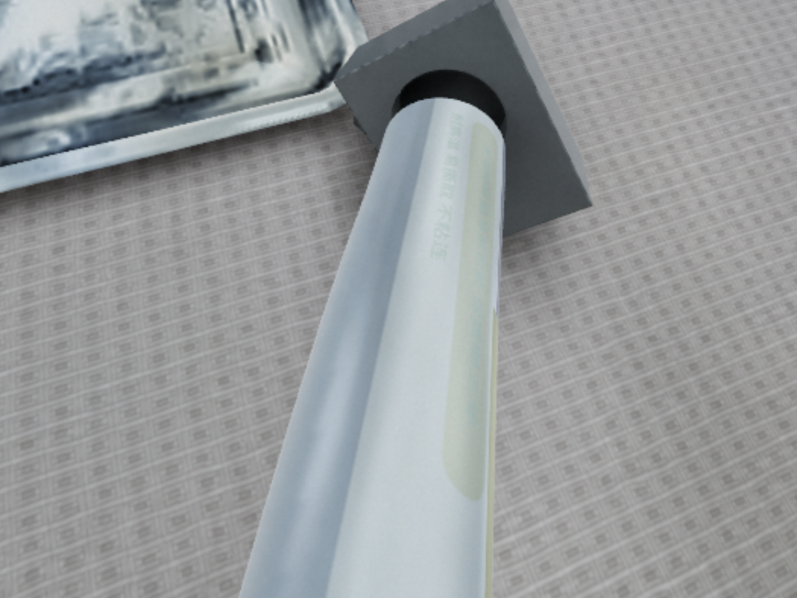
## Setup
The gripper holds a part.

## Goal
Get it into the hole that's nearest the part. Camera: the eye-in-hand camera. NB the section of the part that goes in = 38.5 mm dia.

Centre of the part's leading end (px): x=443, y=148
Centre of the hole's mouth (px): x=447, y=125
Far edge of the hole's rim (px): x=437, y=174
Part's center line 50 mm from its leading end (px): x=426, y=259
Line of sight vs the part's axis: 34°
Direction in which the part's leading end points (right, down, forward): [0.15, -0.59, 0.79]
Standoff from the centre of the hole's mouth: 0.0179 m
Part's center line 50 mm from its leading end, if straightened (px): x=423, y=240
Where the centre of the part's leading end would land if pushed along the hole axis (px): x=448, y=125
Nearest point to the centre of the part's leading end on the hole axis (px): x=442, y=148

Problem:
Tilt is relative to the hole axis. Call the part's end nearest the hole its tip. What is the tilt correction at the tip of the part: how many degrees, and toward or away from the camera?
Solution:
7° away from the camera

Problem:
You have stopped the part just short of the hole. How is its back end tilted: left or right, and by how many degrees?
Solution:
Right, 2°

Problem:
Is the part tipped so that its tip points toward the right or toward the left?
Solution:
Its tip points toward the left.
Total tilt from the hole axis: 7°
